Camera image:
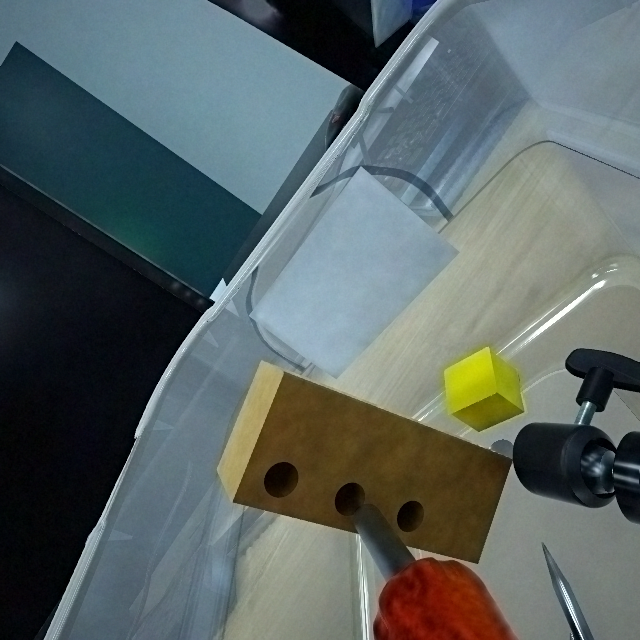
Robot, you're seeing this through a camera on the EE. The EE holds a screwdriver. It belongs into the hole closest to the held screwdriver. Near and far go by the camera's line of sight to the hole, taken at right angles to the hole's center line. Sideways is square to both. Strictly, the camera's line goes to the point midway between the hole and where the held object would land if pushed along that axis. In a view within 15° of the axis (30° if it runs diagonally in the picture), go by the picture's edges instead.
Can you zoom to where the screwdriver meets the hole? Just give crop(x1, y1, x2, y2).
crop(310, 450, 460, 600)
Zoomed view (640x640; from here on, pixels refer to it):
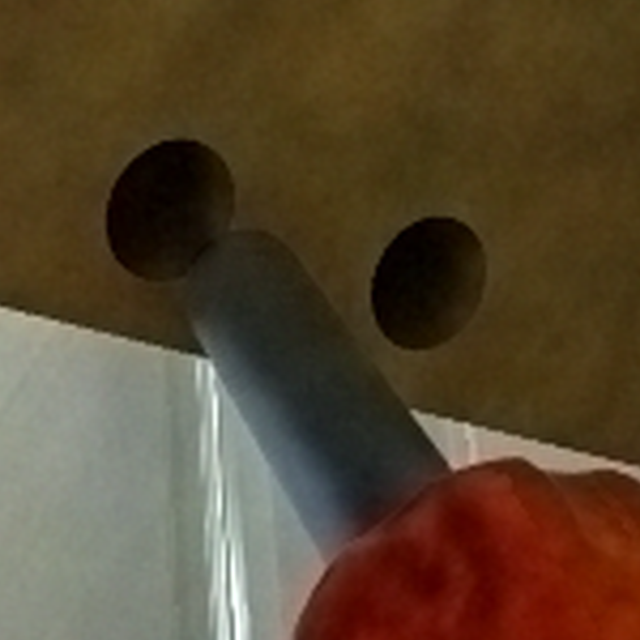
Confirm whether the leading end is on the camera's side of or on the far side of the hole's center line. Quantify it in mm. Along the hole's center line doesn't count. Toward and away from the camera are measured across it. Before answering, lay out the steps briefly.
Leading end at (240, 287), hole at (171, 210)
Gap along the axis ≈ 11.7 mm
Pushed straight in, it lands at (178, 227)
Its miss has a component of 16.7 px away from the camera
Scale that way ≈ 9.74 px/mm
Offset = 16.7 / 9.74 = 1.7 mm
=> 1.7 mm to the far side
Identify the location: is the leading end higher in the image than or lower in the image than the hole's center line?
Lower
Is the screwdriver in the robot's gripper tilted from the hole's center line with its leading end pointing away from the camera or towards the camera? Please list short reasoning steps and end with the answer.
Leading end at (240, 287)
30 mm back along its center line: (369, 485)
If it were straight, that would be at (448, 487)
The difference has a component of 58.0 px towards the camera
At about 11.93 px/mm, that's 58.0 / 11.93 = 4.9 mm
Its rear end leans asin(4.9 / 30) = 9° that way, so its leading end points away from the camera
=> Away
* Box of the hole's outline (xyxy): [105, 138, 234, 281]
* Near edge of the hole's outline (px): (126, 166)
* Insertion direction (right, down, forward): [-0.37, -0.04, 0.93]
